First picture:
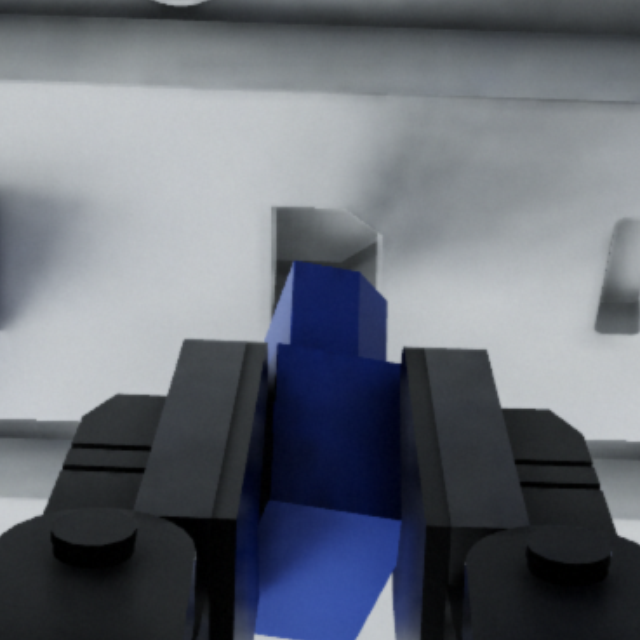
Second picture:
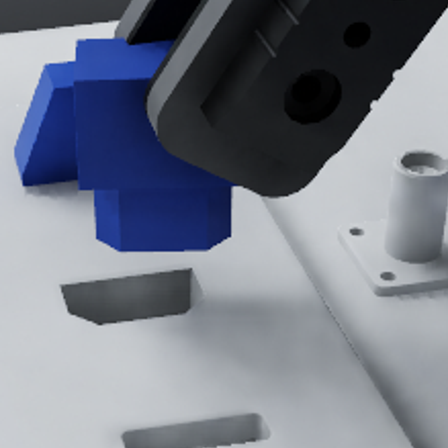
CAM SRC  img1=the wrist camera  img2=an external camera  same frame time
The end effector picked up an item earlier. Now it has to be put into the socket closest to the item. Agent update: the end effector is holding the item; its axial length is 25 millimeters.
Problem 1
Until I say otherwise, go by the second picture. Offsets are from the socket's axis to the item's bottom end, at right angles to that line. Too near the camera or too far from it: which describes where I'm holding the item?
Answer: Too far from it.
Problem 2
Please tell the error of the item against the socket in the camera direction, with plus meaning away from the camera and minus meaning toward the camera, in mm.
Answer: +1 mm
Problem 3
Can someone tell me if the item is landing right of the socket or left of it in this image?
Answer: It's landing right of it.
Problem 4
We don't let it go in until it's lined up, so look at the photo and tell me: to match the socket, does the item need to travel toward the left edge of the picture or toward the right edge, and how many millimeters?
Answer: Toward the left edge, 4 mm
